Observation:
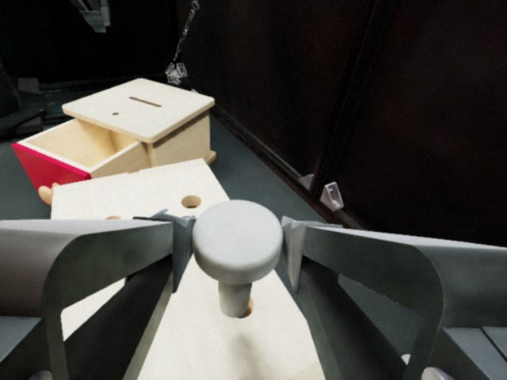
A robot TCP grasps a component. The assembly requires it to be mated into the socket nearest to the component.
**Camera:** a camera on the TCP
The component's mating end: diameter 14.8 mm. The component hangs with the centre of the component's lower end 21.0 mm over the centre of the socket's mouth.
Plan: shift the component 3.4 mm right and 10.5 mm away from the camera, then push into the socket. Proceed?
Yes. It's already straight, so go ahead.
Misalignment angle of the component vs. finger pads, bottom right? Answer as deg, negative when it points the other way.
2
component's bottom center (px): (234, 303)
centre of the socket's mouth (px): (240, 304)
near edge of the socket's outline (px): (238, 318)
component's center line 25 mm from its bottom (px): (235, 274)
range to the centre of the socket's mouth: 16.9 cm
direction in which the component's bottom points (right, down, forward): [-0.08, 0.77, 0.63]
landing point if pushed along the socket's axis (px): (232, 322)
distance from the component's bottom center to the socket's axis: 11.0 mm
